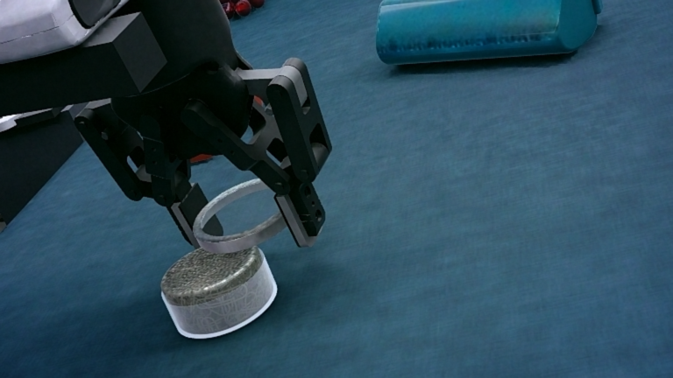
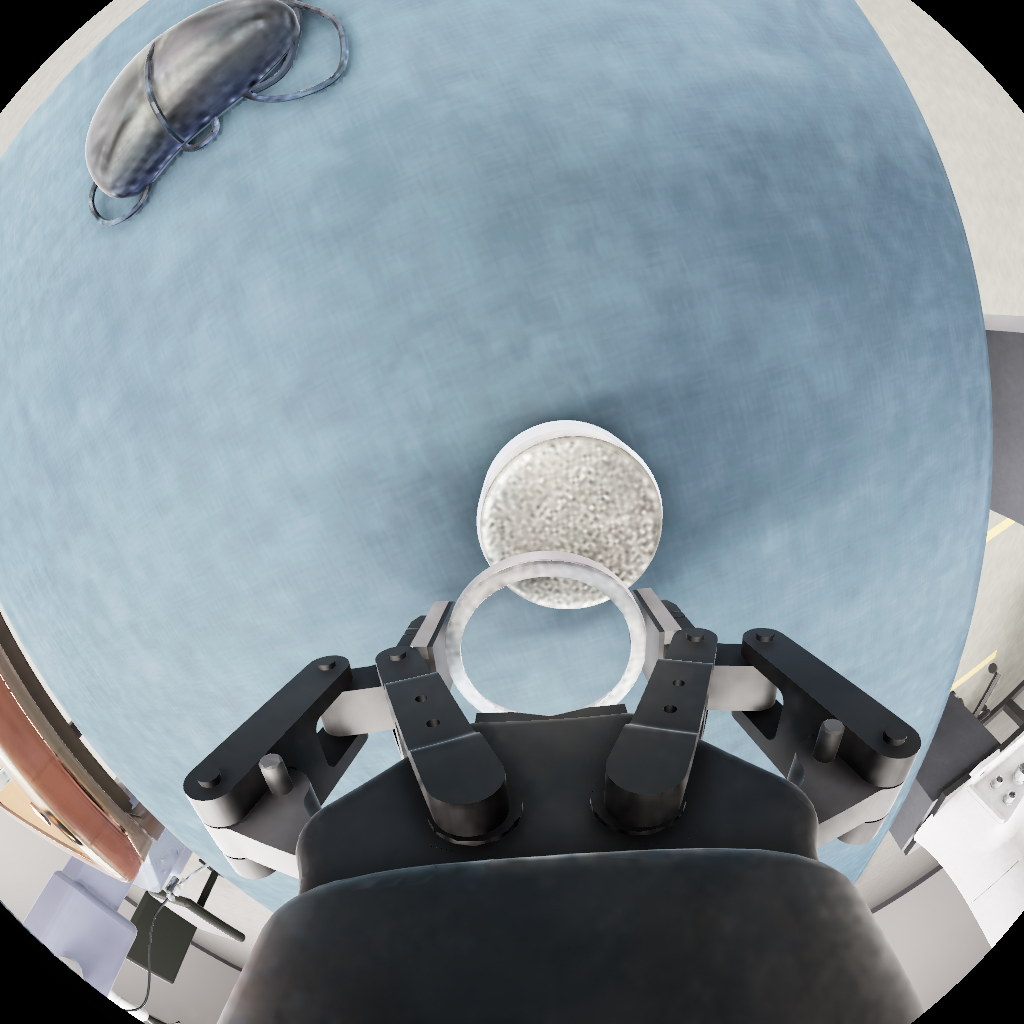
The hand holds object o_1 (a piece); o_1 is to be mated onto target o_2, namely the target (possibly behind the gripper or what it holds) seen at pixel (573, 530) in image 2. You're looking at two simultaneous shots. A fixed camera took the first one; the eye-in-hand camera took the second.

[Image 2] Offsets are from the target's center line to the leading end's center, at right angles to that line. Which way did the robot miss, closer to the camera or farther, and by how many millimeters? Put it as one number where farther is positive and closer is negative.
+33.6 mm

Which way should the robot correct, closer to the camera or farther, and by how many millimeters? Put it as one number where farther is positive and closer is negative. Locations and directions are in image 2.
-33.6 mm

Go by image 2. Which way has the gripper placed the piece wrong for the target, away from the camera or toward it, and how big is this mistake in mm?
Away from the camera, 33.6 mm.

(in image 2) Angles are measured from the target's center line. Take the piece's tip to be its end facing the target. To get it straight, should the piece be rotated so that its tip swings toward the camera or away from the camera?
Toward the camera

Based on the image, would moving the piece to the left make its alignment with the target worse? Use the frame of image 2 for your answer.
Yes

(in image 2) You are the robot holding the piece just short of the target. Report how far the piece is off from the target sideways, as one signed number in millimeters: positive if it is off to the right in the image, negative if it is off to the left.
-14.5 mm

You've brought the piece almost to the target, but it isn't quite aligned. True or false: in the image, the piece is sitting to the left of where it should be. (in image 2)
True
